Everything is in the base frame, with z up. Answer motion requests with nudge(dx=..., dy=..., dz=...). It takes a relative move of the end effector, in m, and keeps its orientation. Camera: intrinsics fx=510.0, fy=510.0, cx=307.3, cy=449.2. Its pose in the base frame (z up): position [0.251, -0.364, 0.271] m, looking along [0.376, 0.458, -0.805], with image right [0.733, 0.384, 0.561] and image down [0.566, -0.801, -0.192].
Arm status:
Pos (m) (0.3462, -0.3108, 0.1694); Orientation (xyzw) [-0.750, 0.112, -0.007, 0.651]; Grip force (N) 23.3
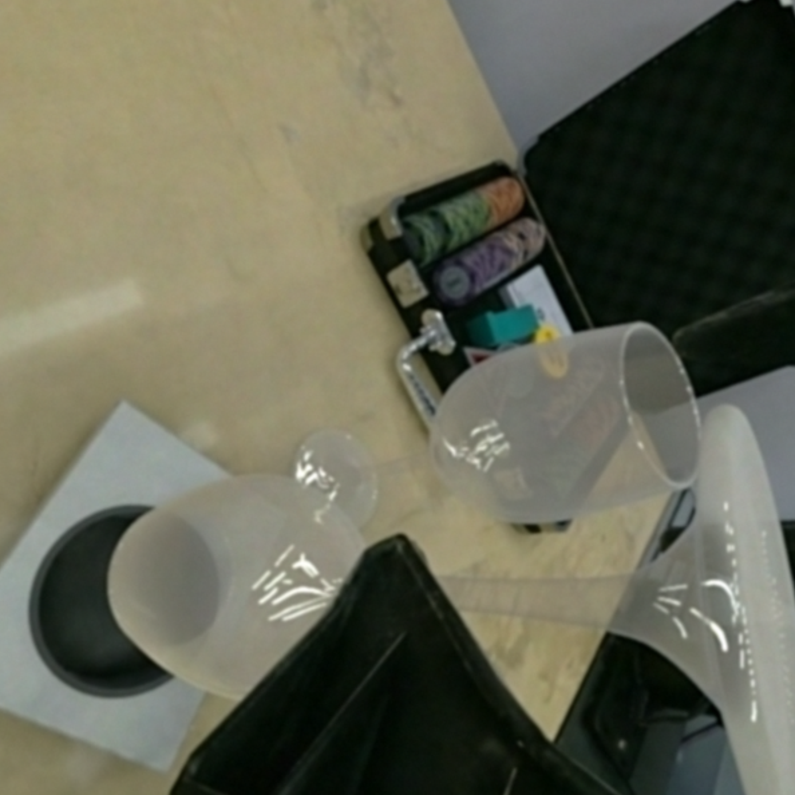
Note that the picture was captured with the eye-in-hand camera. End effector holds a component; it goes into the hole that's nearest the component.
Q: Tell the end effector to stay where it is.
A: nudge(dx=0.0000, dy=0.0000, dz=0.0000)
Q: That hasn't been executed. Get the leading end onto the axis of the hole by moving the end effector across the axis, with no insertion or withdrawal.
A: nudge(dx=-0.0098, dy=-0.0152, dz=0.0000)
